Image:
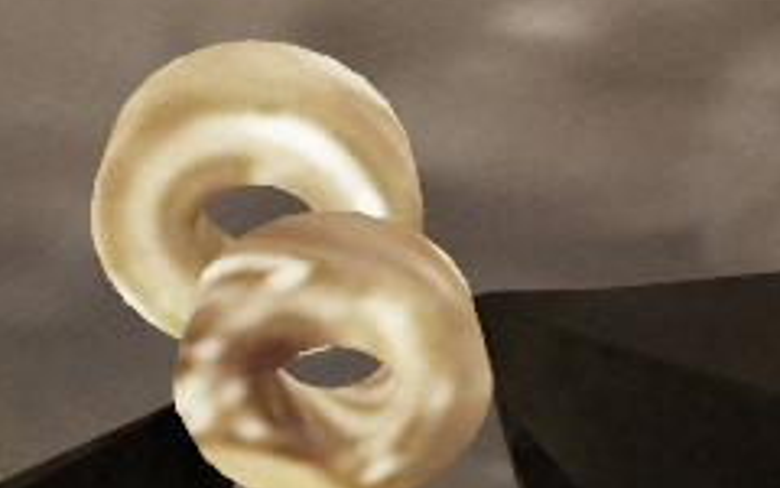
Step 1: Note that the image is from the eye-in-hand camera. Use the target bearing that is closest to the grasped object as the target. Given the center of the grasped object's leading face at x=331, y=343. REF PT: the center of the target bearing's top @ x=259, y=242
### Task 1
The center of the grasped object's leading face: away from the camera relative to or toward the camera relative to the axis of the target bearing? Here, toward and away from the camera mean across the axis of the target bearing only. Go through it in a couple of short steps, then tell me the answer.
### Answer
Leading end at x=331, y=343, target bearing at x=259, y=242
Gap along the axis ≈ 12.0 mm
Pushed straight on, it lands at x=328, y=278
Its miss has a component of 35.0 px away from the camera
Scale that way ≈ 6.44 px/mm
Offset = 35.0 / 6.44 = 5.4 mm
Final answer: Away
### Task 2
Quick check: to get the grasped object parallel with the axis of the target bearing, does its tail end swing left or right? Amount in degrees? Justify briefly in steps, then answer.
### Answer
Leading end at x=331, y=343
10 mm back along its center line: x=333, y=398
If it were straight, that would be at x=333, y=407
The difference has a component of 0.8 px left
At about 9.28 px/mm, that's 0.8 / 9.28 = 0.1 mm
Its tail end leans asin(0.1 / 10) = 1° that way, so its leading end points right
Final answer: Right, 1 degree
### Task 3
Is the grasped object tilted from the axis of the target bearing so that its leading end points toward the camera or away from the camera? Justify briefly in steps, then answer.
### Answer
Leading end at x=331, y=343
10 mm back along its center line: x=333, y=398
If it were straight, that would be at x=333, y=407
The difference has a component of 8.0 px toward the camera
At about 6.22 px/mm, that's 8.0 / 6.22 = 1.3 mm
Its tail end leans asin(1.3 / 10) = 7° that way, so its leading end points away from the camera
Final answer: Away
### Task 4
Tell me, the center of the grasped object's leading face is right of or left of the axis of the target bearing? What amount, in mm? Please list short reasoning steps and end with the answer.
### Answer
Leading end at x=331, y=343, target bearing at x=259, y=242
Gap along the axis ≈ 12.0 mm
Pushed straight on, it lands at x=328, y=278
Its miss has a component of 68.9 px right
Scale that way ≈ 8.03 px/mm
Offset = 68.9 / 8.03 = 8.6 mm
Final answer: Right, 8.6 mm
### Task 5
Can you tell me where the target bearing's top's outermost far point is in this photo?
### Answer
x=263, y=359
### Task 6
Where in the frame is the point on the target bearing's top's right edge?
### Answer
x=423, y=244
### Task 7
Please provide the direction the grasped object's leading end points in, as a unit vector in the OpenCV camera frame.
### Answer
[-0.02, -0.64, 0.77]
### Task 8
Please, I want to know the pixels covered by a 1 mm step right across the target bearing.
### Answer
8.2
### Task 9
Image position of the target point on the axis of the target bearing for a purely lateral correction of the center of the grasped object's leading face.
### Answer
x=256, y=307
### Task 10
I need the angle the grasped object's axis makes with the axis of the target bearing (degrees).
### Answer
7 degrees
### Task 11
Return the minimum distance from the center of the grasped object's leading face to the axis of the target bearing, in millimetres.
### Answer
10.2 mm
